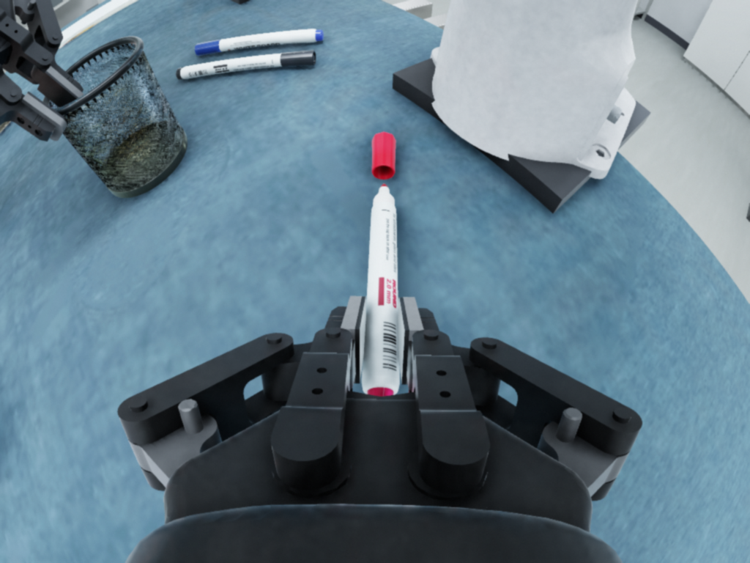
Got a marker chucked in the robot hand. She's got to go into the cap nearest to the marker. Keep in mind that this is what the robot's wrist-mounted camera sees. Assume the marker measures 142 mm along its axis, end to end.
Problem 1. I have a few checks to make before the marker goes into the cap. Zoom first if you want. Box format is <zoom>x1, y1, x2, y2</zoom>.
<zoom>320, 150, 420, 250</zoom>
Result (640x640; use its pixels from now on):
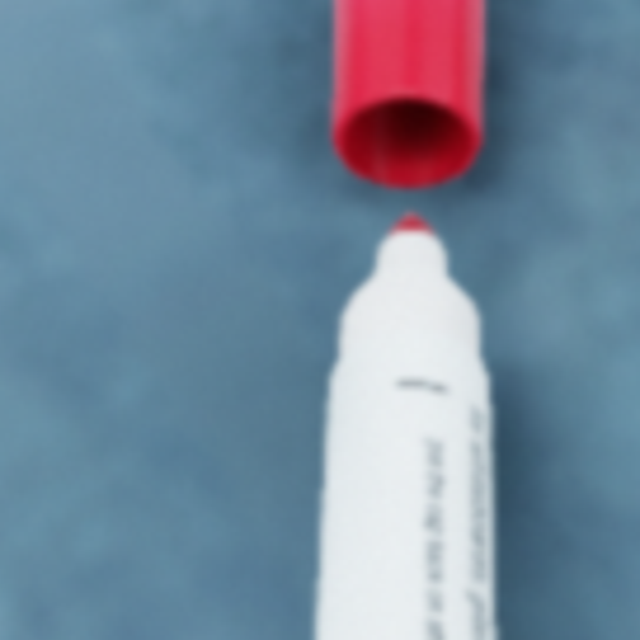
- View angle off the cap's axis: 48 degrees
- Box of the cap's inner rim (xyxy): [342, 99, 471, 184]
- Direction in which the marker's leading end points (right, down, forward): [0.03, -0.78, 0.63]
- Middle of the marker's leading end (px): (412, 220)
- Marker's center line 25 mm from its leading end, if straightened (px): (408, 426)
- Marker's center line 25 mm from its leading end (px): (409, 381)
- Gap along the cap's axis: 13.0 mm
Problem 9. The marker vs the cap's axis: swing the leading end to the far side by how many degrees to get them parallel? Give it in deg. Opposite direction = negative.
-14
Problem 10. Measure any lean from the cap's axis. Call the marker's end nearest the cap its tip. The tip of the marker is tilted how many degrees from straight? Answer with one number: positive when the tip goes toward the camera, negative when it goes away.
-14°
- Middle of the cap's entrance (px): (406, 142)
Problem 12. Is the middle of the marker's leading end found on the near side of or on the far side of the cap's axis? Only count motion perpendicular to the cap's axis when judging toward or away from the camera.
Near side
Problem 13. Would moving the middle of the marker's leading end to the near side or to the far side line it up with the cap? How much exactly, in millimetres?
3.0 mm to the far side
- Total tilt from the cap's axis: 14 degrees
